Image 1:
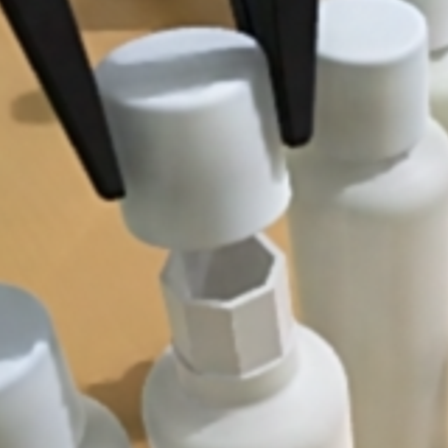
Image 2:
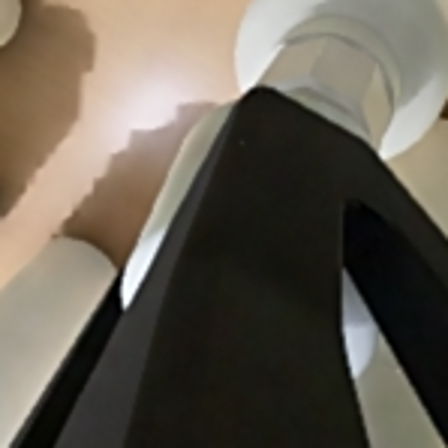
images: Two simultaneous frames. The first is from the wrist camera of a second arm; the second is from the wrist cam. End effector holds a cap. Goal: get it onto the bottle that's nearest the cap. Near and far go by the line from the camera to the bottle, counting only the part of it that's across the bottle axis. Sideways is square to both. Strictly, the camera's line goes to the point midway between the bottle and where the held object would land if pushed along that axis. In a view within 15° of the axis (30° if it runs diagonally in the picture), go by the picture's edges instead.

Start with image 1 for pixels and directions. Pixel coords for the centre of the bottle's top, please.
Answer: (222, 266)
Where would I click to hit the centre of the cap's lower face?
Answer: (207, 205)
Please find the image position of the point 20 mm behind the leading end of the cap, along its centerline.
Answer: (180, 82)
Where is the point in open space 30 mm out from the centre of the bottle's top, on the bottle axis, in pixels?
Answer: (193, 103)
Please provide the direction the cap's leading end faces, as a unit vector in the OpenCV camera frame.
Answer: [0.08, 0.76, 0.64]
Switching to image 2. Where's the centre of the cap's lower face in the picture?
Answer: (281, 188)
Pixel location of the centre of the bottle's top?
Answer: (301, 145)
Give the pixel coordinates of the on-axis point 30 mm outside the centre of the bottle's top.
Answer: (235, 279)
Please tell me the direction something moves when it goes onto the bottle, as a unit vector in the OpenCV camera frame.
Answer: [0.26, -0.52, 0.81]
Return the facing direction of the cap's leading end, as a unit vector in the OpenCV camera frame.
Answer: [0.16, -0.59, 0.79]
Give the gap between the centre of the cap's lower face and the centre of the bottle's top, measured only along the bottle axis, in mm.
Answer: 12.5 mm
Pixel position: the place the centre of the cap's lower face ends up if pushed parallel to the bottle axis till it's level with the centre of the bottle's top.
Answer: (303, 142)
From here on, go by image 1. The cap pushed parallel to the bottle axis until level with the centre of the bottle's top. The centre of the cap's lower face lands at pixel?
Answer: (218, 267)
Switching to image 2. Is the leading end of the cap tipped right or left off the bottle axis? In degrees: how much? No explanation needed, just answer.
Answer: left, 7°
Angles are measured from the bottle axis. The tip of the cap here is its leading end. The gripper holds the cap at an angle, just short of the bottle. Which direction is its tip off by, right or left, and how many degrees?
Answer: Left, 7 degrees
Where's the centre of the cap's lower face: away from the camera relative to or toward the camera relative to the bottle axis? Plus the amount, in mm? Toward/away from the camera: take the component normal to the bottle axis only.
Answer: toward, 0.6 mm
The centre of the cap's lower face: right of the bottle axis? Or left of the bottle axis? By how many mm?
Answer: right, 0.1 mm
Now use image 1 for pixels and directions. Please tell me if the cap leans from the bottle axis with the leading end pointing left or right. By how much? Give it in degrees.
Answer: right, 2°
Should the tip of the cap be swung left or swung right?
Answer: It should be swung left.
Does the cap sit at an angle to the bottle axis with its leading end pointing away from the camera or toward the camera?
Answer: toward
